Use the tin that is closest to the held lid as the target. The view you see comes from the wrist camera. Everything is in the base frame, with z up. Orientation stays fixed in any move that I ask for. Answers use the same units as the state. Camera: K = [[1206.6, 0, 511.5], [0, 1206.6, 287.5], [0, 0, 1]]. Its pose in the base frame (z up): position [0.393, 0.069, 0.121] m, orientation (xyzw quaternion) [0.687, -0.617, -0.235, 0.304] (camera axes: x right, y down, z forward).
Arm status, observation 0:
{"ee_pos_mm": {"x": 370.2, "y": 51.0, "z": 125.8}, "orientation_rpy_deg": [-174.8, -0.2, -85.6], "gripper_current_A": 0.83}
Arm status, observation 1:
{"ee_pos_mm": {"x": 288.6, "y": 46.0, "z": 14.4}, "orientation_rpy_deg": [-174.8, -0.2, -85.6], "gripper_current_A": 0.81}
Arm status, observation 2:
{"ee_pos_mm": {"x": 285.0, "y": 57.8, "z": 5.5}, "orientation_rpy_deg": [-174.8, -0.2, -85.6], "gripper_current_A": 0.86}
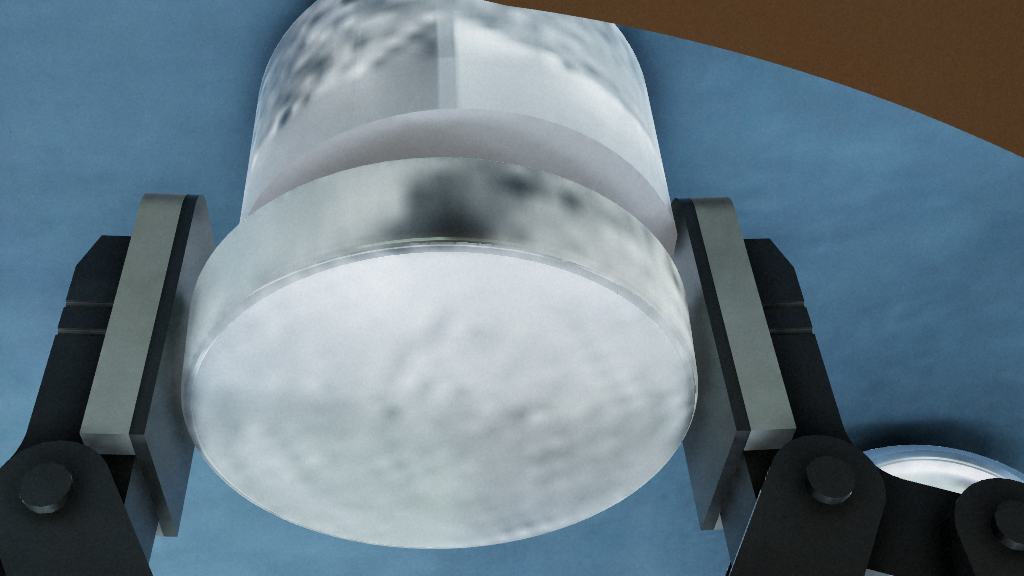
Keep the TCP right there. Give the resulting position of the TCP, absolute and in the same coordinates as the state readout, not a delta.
{"x": 285.0, "y": 57.8, "z": 5.5}
